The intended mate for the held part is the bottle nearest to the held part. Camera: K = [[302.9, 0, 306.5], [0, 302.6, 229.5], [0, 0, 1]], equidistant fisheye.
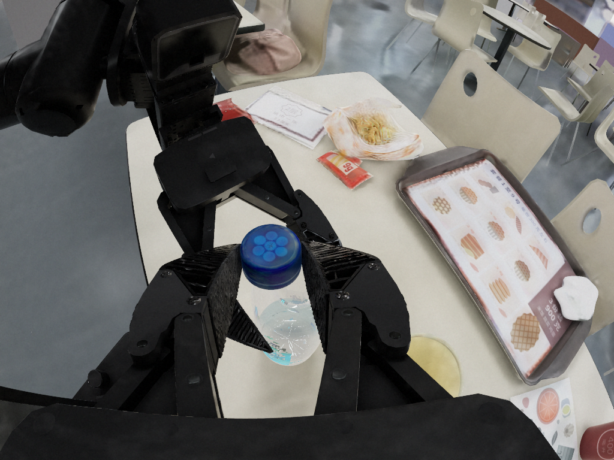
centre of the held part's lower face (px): (271, 264)
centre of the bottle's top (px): (298, 273)
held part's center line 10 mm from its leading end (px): (271, 253)
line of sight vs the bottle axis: 24°
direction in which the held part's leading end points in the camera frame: [-0.05, 0.65, 0.76]
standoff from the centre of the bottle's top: 10.9 mm
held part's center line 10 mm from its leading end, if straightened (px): (271, 256)
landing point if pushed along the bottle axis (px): (272, 272)
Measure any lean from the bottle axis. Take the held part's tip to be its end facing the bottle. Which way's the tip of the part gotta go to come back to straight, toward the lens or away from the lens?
Away
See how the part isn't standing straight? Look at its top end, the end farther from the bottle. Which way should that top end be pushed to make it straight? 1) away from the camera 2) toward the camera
2
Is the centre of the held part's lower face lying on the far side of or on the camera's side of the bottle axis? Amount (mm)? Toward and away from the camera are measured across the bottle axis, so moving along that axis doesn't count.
0.6 mm to the camera's side
